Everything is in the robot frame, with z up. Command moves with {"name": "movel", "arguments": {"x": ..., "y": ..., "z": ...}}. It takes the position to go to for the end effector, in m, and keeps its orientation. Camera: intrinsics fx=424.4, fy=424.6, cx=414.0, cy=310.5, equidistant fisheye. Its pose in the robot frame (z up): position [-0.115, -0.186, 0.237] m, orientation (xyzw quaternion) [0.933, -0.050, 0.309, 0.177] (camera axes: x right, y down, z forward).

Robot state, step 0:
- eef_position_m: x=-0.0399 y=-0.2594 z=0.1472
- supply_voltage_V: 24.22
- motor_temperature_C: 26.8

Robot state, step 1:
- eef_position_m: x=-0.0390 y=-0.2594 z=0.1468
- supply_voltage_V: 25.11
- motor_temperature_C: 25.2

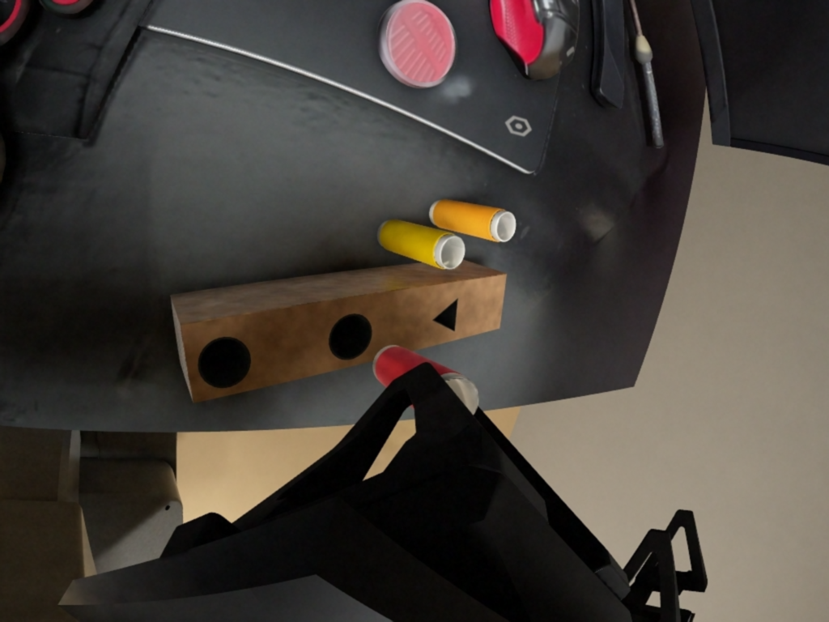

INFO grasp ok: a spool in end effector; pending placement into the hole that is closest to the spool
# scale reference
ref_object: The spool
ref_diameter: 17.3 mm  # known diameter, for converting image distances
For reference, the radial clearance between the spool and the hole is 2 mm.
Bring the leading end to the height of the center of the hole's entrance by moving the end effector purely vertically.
{"name": "movel", "arguments": {"x": -0.0390, "y": -0.2594, "z": 0.1121}}
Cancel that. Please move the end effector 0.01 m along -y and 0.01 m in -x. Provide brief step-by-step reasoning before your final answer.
Now at x=-0.0390 y=-0.2594 z=0.1468
Move by x=-0.0100 y=-0.0100 z=0.0000
x: -0.0390 - 0.0100 = -0.0490
y: -0.2594 - 0.0100 = -0.2694
z: 0.1468 + 0.0000 = 0.1468
Answer: {"name": "movel", "arguments": {"x": -0.0490, "y": -0.2694, "z": 0.1468}}
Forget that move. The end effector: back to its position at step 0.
{"name": "movel", "arguments": {"x": -0.0399, "y": -0.2594, "z": 0.1472}}
